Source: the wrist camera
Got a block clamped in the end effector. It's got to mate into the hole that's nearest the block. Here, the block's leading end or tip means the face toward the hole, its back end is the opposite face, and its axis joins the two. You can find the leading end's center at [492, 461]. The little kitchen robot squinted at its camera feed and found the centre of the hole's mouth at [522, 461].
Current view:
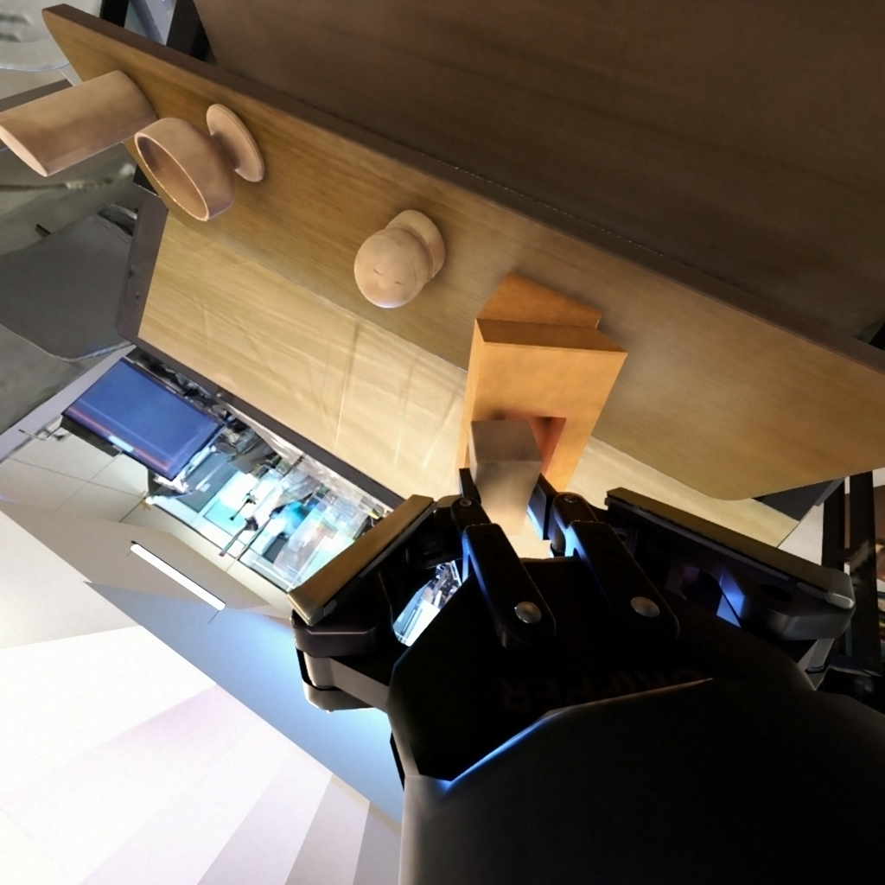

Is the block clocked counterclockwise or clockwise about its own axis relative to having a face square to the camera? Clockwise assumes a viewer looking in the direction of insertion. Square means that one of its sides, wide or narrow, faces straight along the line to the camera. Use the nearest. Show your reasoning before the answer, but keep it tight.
Across its leading end, its midline runs from [467, 462] to [518, 461]
Square to the camera, that would run from [467, 466] to [518, 456]
So it's rolled about 14° clockwise
Answer: Clockwise
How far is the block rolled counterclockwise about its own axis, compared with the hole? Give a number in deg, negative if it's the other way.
5
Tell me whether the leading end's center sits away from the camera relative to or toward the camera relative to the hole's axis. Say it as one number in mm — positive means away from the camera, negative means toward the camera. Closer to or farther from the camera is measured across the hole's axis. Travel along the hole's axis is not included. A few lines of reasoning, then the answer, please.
Leading end at [492, 461], hole at [522, 461]
Gap along the axis ≈ 12.0 mm
Pushed straight in, it lands at [489, 448]
Its miss has a component of 20.5 px toward the camera
Scale that way ≈ 1.25 px/mm
Offset = 20.5 / 1.25 = 16.4 mm
Answer: -16.4
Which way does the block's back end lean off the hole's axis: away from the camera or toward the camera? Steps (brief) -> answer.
If it were straight, the block would be seen about 42° from end-on
It's seen about 48° from end-on
Its back end leans 48 - 42 = 6° away from the camera, so its leading end points toward the camera
Answer: Away
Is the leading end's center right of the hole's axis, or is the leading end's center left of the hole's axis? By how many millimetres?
16.9 mm left
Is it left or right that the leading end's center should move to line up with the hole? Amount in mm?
16.9 mm right
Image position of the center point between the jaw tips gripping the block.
[495, 483]
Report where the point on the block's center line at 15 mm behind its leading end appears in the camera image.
[497, 482]
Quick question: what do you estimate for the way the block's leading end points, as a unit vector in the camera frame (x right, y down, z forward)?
[-0.03, -0.68, 0.73]
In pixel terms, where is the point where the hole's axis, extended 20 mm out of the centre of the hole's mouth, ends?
[530, 484]
